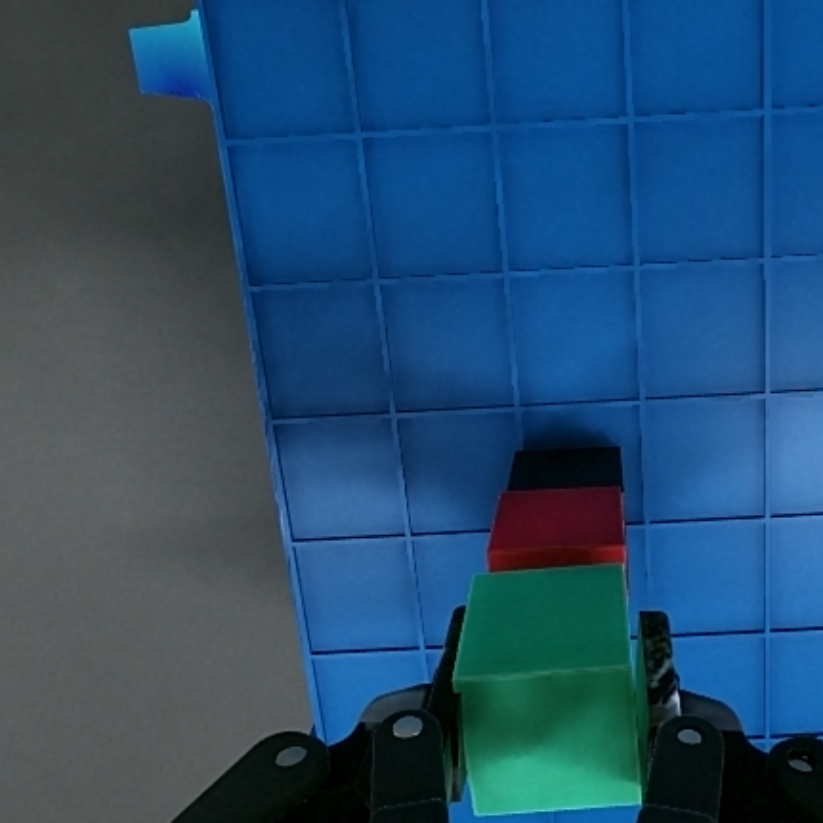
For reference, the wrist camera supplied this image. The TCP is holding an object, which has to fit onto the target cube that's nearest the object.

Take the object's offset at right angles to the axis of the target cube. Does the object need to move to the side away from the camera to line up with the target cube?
Yes
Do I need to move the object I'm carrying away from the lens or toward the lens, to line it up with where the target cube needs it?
I need to move it away from the lens.
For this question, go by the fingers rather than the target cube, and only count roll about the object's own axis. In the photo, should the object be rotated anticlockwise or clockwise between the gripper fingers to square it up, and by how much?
It should be rotated 5° clockwise between the fingers.
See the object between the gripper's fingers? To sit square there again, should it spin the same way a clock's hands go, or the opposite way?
It should spin the same way as a clock's hands, by 5°.
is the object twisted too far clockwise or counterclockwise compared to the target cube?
counterclockwise
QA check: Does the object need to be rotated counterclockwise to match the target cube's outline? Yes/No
No
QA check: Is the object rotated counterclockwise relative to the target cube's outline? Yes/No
Yes
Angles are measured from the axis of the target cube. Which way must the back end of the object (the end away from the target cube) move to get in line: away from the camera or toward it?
Toward it
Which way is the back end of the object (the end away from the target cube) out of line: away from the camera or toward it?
Away from the camera
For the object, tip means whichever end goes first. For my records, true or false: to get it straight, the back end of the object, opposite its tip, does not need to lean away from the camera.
True
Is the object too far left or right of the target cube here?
left
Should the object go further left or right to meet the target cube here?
right
